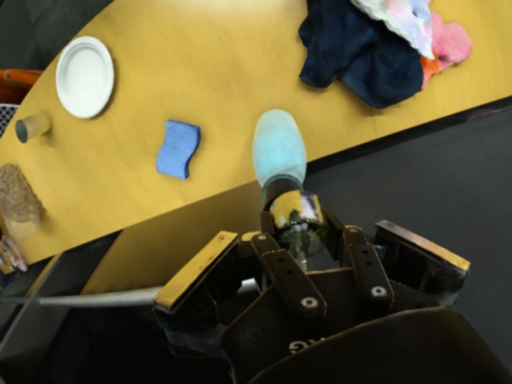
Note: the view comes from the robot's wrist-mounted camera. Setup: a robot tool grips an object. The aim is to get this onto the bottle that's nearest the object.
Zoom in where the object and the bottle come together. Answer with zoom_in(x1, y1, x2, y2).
zoom_in(240, 140, 370, 270)
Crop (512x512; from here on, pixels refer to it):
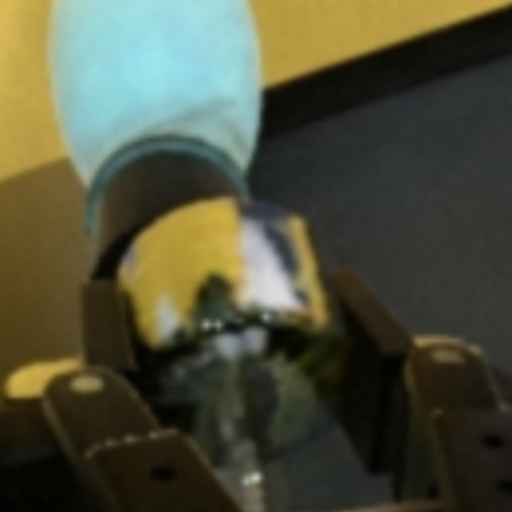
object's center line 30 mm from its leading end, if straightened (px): x=237, y=389
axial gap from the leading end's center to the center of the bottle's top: 10 mm
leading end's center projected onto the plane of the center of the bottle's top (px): x=216, y=251
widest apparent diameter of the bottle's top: 169 px
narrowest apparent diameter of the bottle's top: 136 px
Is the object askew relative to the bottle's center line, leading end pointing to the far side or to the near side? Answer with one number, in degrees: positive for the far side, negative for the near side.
-7
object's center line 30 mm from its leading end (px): x=244, y=404
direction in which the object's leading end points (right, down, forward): [0.00, -0.60, 0.80]
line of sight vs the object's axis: 43°
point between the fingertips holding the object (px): x=218, y=321
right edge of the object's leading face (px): x=323, y=265
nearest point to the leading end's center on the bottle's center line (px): x=177, y=320
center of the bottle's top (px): x=174, y=290
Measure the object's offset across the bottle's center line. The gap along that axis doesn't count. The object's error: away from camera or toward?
Toward the camera.
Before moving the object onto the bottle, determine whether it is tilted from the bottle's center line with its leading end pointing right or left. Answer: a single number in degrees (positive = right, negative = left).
-2
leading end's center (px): x=221, y=281
